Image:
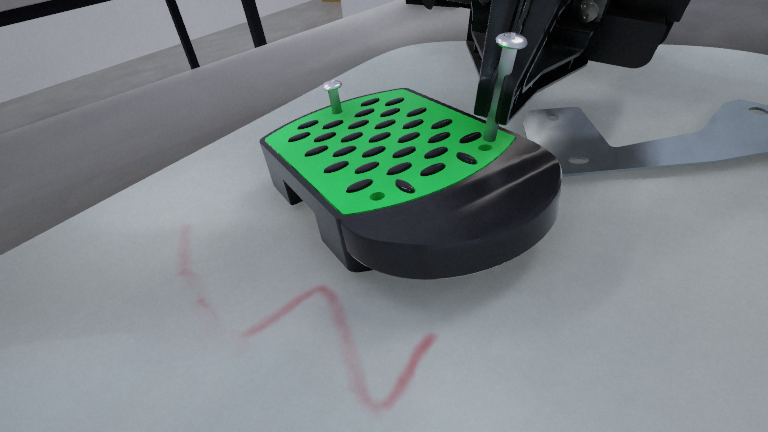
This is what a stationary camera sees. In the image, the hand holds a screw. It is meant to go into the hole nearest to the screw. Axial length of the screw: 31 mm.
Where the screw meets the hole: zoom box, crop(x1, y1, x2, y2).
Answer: crop(390, 0, 550, 160)
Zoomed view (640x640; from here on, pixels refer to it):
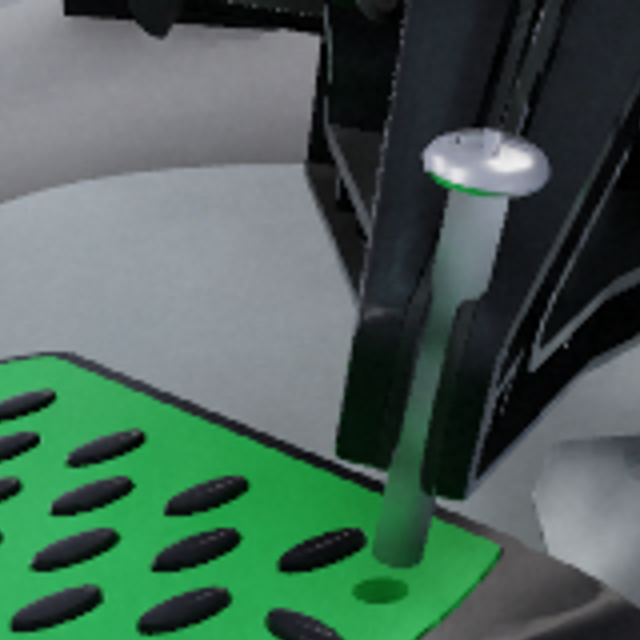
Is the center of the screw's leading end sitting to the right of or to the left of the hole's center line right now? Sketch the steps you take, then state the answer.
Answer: Leading end at [396, 554], hole at [380, 590]
Gap along the axis ≈ 3.6 mm
Pushed straight in, it lands at [397, 597]
Its miss has a component of 16.8 px to the right
Scale that way ≈ 13.55 px/mm
Offset = 16.8 / 13.55 = 1.2 mm
So: Right
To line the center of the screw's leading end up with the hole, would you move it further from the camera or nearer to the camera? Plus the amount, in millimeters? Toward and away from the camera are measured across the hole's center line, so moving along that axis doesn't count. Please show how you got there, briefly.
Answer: Leading end at [396, 554], hole at [380, 590]
Gap along the axis ≈ 3.6 mm
Pushed straight in, it lands at [397, 597]
Its miss has a component of 7.1 px nearer to the camera
Scale that way ≈ 6.25 px/mm
Offset = 7.1 / 6.25 = 1.1 mm
So: Further, 1.1 mm
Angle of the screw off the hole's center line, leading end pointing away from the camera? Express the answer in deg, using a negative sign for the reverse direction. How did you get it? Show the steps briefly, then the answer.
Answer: If it were straight, the screw would be seen about 63° from end-on
It's seen about 57° from end-on
Its back end leans 63 - 57 = 6° nearer to the camera, so its leading end points further from the camera
So: 6
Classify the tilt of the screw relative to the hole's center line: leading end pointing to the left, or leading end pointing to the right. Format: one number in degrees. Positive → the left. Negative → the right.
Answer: 11
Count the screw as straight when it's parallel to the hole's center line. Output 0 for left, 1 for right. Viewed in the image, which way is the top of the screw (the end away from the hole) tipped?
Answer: 1
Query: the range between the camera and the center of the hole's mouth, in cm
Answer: 14.6 cm
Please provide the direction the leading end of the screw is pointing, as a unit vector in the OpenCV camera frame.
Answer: [-0.04, 0.72, 0.69]
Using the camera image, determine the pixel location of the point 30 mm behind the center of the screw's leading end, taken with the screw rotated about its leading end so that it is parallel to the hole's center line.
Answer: [392, 137]
